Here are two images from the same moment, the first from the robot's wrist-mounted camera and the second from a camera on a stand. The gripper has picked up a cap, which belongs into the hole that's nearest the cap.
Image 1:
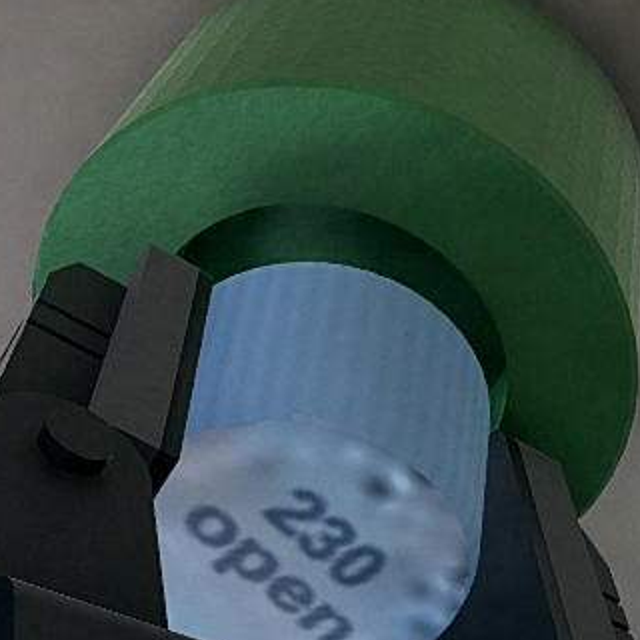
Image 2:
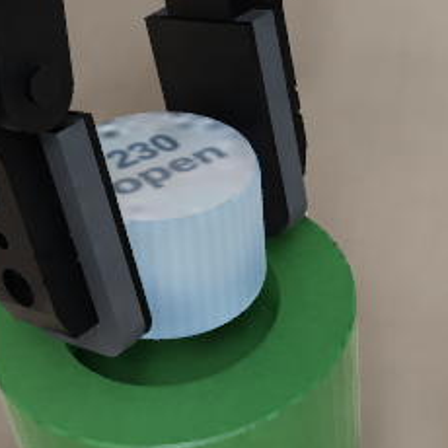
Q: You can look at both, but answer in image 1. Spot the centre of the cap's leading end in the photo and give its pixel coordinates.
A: (319, 398)
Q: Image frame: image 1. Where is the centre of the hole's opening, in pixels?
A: (321, 366)
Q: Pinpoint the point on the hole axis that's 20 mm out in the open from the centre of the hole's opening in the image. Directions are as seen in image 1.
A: (274, 489)
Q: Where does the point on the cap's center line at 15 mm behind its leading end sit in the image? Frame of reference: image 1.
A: (301, 501)
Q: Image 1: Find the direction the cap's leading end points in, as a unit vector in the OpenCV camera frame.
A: [0.11, -0.54, 0.84]
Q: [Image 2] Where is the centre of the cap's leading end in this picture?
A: (165, 276)
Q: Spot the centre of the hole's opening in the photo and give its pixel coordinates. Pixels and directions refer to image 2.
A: (168, 302)
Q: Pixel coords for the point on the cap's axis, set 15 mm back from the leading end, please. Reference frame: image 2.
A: (158, 201)
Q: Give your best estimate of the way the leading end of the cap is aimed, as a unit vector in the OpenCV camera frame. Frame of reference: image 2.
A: [0.02, 0.73, 0.68]
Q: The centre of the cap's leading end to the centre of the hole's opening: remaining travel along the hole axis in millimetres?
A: 5.3 mm
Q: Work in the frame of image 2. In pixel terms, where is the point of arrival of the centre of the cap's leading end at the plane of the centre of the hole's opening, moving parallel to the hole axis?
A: (169, 298)
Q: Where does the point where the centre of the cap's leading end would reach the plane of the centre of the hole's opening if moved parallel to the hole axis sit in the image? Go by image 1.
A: (331, 368)
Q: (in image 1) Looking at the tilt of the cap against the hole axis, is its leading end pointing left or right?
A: Left
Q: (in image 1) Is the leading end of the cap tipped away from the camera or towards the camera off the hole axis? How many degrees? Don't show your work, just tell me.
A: 1° towards
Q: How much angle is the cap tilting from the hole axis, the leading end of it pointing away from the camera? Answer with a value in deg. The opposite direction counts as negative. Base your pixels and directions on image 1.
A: -1
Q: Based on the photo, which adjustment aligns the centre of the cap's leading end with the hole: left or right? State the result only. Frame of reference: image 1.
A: Left
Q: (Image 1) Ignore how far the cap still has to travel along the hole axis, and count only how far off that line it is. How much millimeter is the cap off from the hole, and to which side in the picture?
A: 0.9 mm to the right
